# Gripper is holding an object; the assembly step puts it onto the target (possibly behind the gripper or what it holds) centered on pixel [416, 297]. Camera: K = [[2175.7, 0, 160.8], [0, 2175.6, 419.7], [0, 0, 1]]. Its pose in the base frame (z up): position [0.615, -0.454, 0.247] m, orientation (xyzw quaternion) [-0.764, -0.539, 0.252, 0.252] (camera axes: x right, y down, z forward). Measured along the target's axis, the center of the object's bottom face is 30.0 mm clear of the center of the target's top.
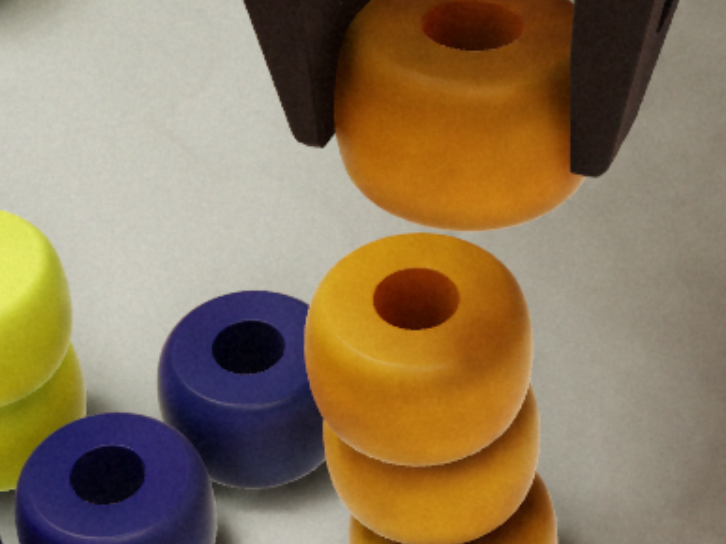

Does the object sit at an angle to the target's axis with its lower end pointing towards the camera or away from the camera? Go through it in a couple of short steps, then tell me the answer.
If it were straight, the object would be seen about 47° from end-on
It's seen about 57° from end-on
Its top leans 57 - 47 = 10° away from the camera, so its lower end points towards the camera
=> Towards
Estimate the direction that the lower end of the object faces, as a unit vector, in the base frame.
[0.13, -0.11, -0.99]
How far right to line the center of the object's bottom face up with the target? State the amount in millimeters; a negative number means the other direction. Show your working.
Lower end at (464, 172), target at (416, 297)
Gap along the axis ≈ 30.0 mm
Pushed straight on, it lands at (466, 357)
Its miss has a component of 48.2 px right
Scale that way ≈ 8.27 px/mm
Offset = 48.2 / 8.27 = 5.8 mm
=> -5.8
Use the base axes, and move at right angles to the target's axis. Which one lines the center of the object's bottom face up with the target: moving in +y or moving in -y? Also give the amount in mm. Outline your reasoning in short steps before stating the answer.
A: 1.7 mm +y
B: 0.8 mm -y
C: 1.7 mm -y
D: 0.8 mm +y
Move right ≈ -5.8 mm, along [0.36, 0.93, 0.00]
Move away from the camera ≈ 10.4 mm, along [-0.93, 0.36, 0.00]
y: -5.8 × 0.93 + 10.4 × 0.36 = -1.7 mm
=> C
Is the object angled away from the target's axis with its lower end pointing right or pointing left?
Left
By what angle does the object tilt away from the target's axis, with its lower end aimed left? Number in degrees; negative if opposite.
+3
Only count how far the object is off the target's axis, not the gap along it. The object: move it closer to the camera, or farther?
Farther
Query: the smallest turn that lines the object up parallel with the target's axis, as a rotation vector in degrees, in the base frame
[7, 7, 0]
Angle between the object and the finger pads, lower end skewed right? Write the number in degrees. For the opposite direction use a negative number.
0
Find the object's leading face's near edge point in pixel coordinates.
(468, 240)
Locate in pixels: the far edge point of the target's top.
(415, 226)
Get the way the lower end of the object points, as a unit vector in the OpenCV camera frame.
[0.04, 0.77, 0.64]
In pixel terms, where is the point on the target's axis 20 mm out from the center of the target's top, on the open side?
(412, 177)
